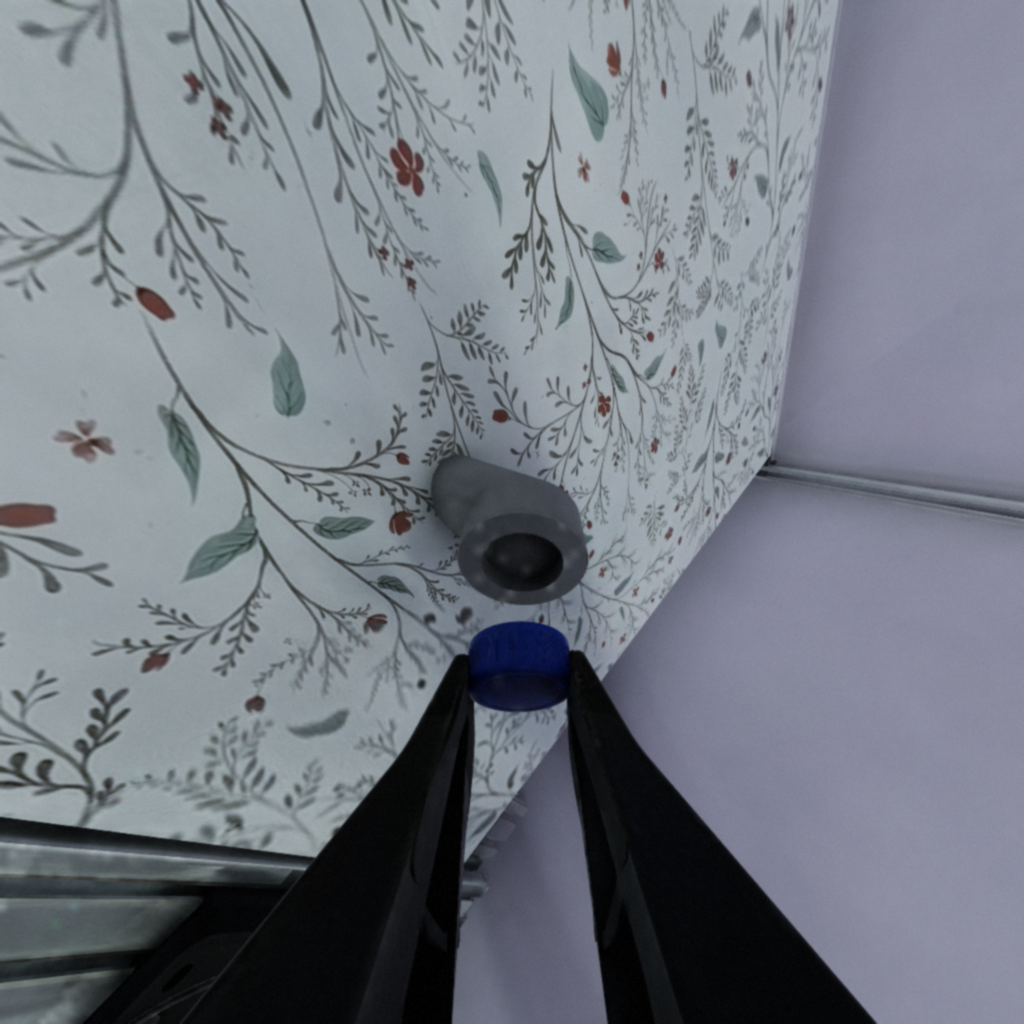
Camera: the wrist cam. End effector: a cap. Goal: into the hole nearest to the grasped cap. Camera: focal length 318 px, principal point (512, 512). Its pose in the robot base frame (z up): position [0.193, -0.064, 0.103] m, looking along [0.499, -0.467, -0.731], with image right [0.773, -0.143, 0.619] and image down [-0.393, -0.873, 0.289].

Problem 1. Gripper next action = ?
Tilt the cap's tail end 4° left and 2° towards the camera, pivoting on its leading end. Then guide it straight in.
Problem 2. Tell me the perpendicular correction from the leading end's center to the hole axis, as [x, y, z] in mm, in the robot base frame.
[0.0, 0.6, 0.1]
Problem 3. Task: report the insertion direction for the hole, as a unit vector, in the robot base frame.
[0.67, 0.13, -0.73]
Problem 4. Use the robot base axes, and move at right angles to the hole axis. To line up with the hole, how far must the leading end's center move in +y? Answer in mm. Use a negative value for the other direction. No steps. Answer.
0.6
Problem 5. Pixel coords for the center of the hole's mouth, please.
(521, 564)
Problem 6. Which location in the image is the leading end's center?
(518, 649)
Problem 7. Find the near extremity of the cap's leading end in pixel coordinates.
(520, 621)
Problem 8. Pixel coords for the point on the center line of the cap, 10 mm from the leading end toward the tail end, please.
(519, 683)
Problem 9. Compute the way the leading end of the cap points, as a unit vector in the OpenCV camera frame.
[-0.01, -0.63, 0.78]
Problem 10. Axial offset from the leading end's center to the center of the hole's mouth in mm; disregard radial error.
34.9 mm
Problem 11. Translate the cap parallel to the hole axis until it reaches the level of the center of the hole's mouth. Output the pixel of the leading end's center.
(522, 565)
